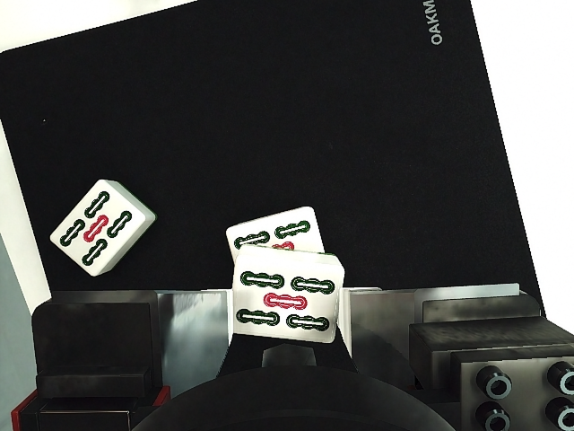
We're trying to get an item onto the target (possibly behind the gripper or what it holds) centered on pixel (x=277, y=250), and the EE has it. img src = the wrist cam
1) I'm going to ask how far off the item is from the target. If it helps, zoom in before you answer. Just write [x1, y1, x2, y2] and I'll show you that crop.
[150, 180, 400, 430]
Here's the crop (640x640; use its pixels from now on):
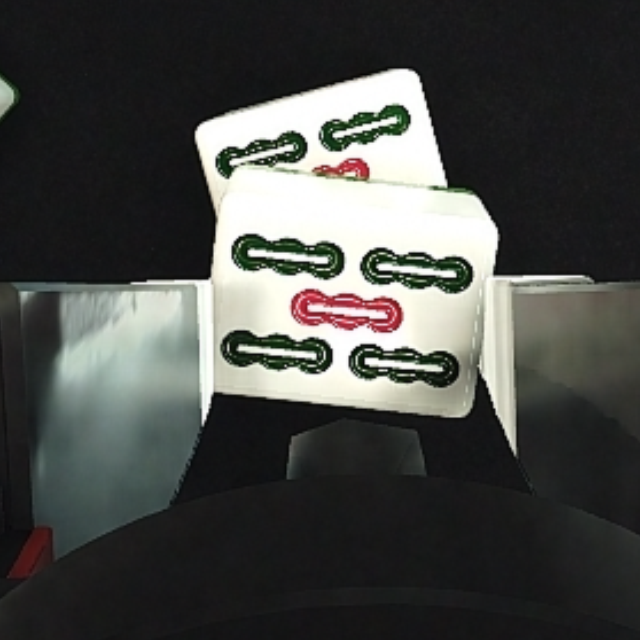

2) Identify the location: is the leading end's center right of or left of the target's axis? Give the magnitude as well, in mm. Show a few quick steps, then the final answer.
Leading end at [346, 264], target at [326, 180]
Gap along the axis ≈ 9.3 mm
Pushed straight on, it lands at [345, 254]
Its miss has a component of 19.3 px right
Scale that way ≈ 5.31 px/mm
Offset = 19.3 / 5.31 = 3.6 mm
So: 3.6 mm right

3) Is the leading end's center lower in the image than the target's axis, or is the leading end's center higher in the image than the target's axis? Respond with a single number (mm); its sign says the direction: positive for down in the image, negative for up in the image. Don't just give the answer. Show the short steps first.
Leading end at [346, 264], target at [326, 180]
Gap along the axis ≈ 9.3 mm
Pushed straight on, it lands at [345, 254]
Its miss has a component of 74.3 px down in the image
Scale that way ≈ 5.29 px/mm
Offset = 74.3 / 5.29 = 14.0 mm
So: 14.0

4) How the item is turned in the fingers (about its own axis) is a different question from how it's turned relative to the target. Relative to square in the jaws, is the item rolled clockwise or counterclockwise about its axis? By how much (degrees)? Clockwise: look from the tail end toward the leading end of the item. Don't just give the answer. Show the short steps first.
Across its leading end, its midline runs from [223, 251] to [467, 278]
Square in the fingers, that would run from [222, 266] to [469, 263]
So it's rolled about 7° clockwise
So: 7° clockwise

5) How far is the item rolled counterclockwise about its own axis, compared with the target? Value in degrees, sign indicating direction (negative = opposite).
-20

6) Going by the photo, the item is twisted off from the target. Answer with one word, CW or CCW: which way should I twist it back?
CCW

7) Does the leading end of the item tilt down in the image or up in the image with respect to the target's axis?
up

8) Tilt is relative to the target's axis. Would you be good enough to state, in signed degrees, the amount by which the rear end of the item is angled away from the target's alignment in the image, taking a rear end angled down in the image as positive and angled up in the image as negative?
+7°

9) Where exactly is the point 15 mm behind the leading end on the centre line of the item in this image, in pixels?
[347, 295]

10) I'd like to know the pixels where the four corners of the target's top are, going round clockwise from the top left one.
[193, 122], [418, 68], [458, 237], [235, 291]

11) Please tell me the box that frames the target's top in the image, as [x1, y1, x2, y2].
[193, 68, 458, 291]

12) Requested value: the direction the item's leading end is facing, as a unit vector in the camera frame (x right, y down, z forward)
[-0.02, -0.15, 0.99]

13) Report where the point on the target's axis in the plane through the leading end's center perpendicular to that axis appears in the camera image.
[325, 186]
